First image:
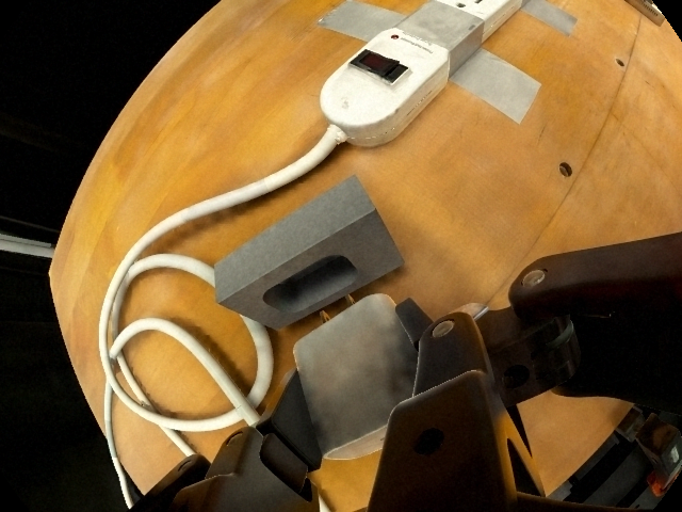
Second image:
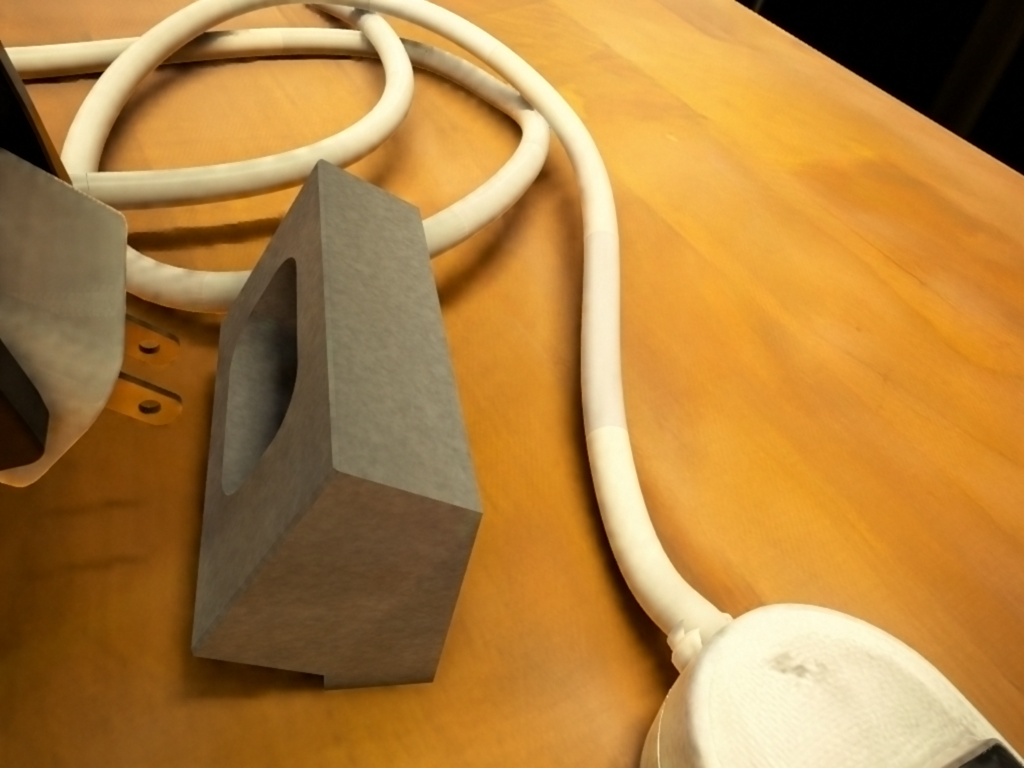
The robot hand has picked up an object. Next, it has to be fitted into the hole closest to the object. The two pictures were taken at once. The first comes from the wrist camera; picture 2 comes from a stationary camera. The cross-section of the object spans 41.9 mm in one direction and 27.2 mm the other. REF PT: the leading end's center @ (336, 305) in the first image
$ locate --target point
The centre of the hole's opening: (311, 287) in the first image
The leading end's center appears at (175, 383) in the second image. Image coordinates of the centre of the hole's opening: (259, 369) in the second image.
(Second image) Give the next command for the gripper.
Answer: Tilt the object's rear end 5 degrees toward the bottom of the picture and 14 degrees to the far side, pivoting on its leading end. Move the object 6.4 mm toward the top of the picture and 4.8 mm to the far side. Then slide it straight in.
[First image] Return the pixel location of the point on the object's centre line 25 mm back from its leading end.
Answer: (356, 352)
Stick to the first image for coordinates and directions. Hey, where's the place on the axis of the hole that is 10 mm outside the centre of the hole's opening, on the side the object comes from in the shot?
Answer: (316, 306)
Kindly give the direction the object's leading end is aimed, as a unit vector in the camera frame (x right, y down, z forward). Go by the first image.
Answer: [-0.30, -0.56, 0.77]
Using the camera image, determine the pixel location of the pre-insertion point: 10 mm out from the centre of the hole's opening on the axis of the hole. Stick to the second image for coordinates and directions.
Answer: (201, 349)
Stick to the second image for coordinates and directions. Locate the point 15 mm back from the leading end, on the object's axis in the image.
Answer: (81, 344)
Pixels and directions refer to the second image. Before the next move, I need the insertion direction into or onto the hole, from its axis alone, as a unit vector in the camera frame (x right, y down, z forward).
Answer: [0.79, 0.32, 0.52]
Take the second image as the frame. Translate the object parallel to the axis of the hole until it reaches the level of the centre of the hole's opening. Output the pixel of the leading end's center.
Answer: (254, 408)
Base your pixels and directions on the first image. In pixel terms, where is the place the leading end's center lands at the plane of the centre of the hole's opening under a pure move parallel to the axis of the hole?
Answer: (327, 280)
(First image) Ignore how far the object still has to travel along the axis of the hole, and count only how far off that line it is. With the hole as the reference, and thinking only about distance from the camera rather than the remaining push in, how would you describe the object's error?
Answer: Closer to the camera than the target
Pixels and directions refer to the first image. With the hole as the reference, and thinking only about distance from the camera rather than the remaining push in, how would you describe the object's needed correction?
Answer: Further from the camera
